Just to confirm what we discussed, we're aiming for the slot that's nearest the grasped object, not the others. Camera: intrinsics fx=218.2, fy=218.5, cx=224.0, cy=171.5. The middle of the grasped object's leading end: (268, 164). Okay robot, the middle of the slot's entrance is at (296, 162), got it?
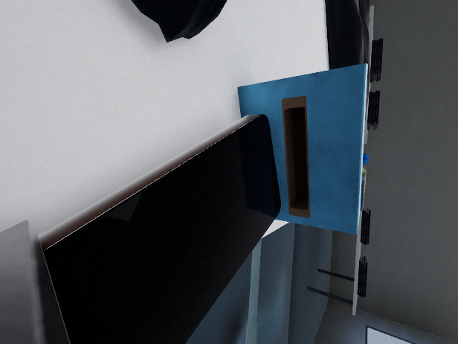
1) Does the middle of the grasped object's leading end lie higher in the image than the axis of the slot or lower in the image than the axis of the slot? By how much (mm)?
Higher, 1.0 mm
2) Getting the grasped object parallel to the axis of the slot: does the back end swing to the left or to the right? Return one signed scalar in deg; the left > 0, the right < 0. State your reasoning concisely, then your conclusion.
Leading end at (268, 164)
50 mm back along its center line: (224, 207)
If it were straight, that would be at (230, 197)
The difference has a component of 6.9 px to the left
At about 1.74 px/mm, that's 6.9 / 1.74 = 4.0 mm
Its back end leans asin(4.0 / 50) = 5° that way, so its leading end points to the right
So: -5
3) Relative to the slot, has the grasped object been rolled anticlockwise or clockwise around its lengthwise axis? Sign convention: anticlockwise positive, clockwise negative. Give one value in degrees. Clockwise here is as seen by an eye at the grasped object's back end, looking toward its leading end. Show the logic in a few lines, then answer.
Across its leading end, its midline runs from (260, 116) to (274, 204)
Matched to the slot, that would run from (260, 116) to (274, 204)
So it's rolled about 0°
So: 0
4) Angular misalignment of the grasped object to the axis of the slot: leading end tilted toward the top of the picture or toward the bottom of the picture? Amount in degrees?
Up, 9°
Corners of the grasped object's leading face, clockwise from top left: (252, 116), (268, 115), (282, 206), (267, 203)
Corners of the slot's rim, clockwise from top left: (283, 108), (304, 106), (308, 210), (290, 207)
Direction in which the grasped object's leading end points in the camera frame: [0.59, -0.47, 0.65]
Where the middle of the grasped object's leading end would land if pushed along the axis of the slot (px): (276, 157)
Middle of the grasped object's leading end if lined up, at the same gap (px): (289, 170)
